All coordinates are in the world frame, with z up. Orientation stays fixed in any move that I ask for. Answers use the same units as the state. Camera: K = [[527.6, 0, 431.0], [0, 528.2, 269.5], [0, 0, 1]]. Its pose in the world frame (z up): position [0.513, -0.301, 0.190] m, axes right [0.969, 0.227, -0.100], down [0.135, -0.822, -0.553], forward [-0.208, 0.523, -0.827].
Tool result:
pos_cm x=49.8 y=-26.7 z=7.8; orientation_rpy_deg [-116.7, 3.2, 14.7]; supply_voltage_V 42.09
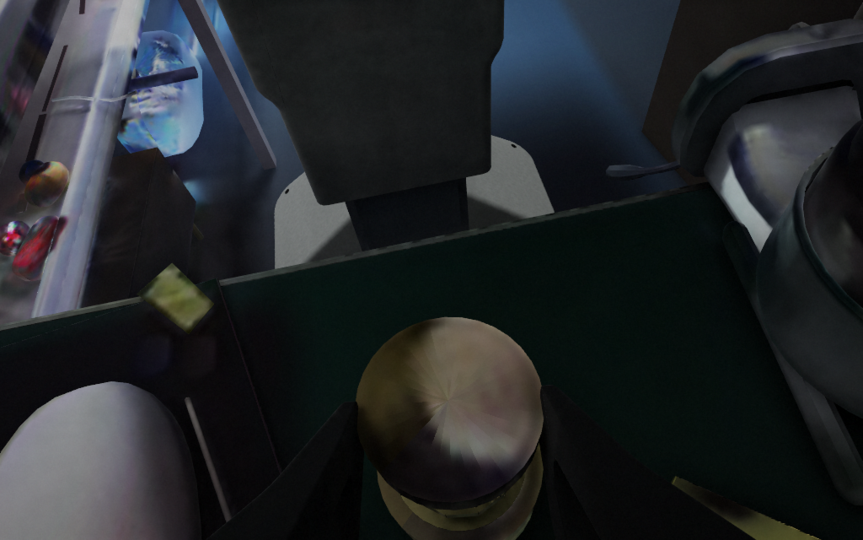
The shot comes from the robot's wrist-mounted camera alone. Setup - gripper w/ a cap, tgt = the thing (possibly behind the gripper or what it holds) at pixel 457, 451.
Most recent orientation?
[-116.7, 3.2, 14.7]
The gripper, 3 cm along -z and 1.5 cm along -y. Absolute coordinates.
x=49.8 y=-28.2 z=4.8
